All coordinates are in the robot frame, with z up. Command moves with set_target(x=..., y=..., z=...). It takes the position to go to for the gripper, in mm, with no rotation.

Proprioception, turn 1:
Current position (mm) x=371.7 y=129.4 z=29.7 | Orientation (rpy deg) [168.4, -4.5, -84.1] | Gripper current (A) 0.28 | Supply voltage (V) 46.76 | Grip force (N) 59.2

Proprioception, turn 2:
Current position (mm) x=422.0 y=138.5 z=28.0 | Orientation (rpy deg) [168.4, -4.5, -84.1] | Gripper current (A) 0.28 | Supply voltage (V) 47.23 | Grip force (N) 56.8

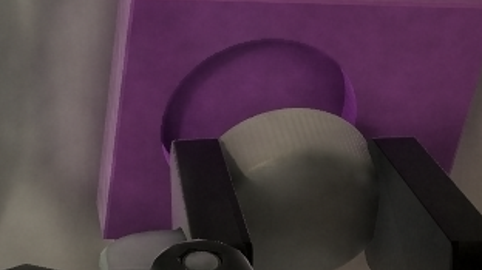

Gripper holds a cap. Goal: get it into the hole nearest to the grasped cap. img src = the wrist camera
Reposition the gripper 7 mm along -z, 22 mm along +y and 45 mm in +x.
set_target(x=467.0, y=160.5, z=21.0)
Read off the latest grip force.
56.8 N
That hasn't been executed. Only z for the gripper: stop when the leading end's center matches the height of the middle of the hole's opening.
set_target(x=422.0, y=138.5, z=14.8)
